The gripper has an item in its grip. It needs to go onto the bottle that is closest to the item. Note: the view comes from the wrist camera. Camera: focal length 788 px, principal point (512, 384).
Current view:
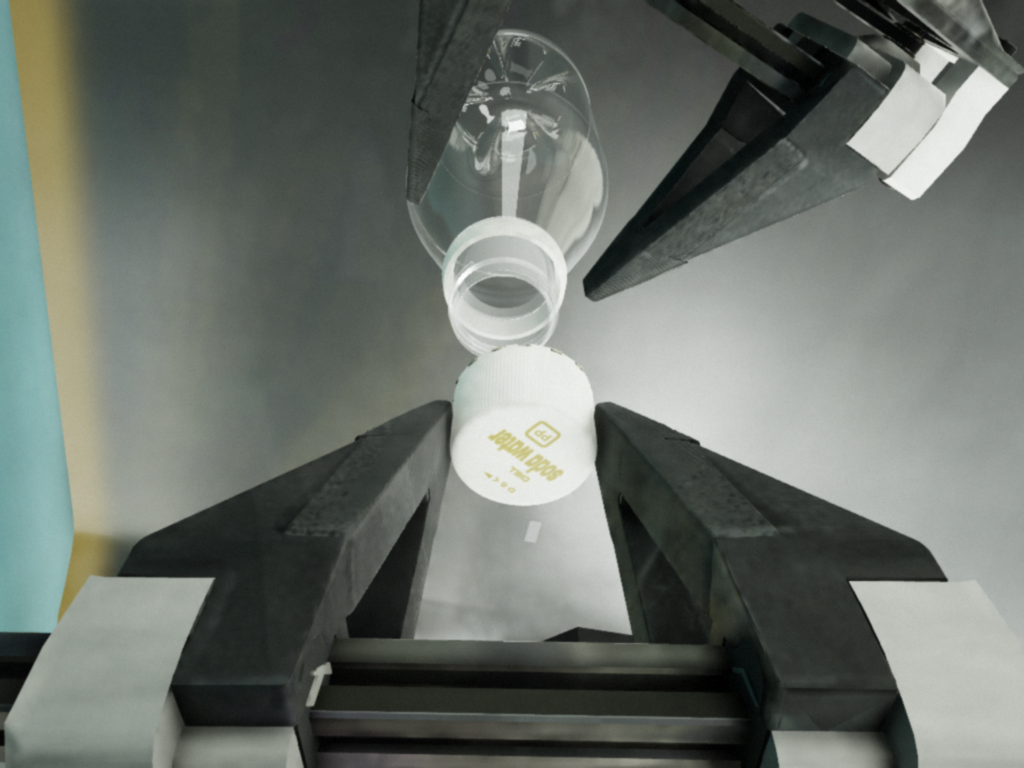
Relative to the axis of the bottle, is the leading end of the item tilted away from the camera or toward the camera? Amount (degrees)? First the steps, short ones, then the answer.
If it were straight, the item would be seen about 35° from end-on
It's seen about 40° from end-on
Its back end leans 40 - 35 = 5° away from the camera, so its leading end points toward the camera
Answer: 5° toward

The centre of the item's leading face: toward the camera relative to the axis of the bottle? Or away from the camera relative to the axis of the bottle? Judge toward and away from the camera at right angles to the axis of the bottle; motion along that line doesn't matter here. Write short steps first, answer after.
Leading end at (523, 399), bottle at (503, 318)
Gap along the axis ≈ 19.8 mm
Pushed straight on, it lands at (522, 352)
Its miss has a component of 33.8 px away from the camera
Scale that way ≈ 3.67 px/mm
Offset = 33.8 / 3.67 = 9.2 mm
Answer: away

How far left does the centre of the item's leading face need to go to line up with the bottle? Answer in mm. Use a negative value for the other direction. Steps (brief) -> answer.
Leading end at (523, 399), bottle at (503, 318)
Gap along the axis ≈ 19.8 mm
Pushed straight on, it lands at (522, 352)
Its miss has a component of 20.1 px right
Scale that way ≈ 4.24 px/mm
Offset = 20.1 / 4.24 = 4.7 mm
Answer: 4.7
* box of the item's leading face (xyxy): [453, 342, 593, 450]
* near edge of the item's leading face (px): (524, 342)
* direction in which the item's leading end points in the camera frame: [0.01, -0.62, 0.78]
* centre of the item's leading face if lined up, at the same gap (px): (501, 363)
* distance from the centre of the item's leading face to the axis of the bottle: 10.4 mm
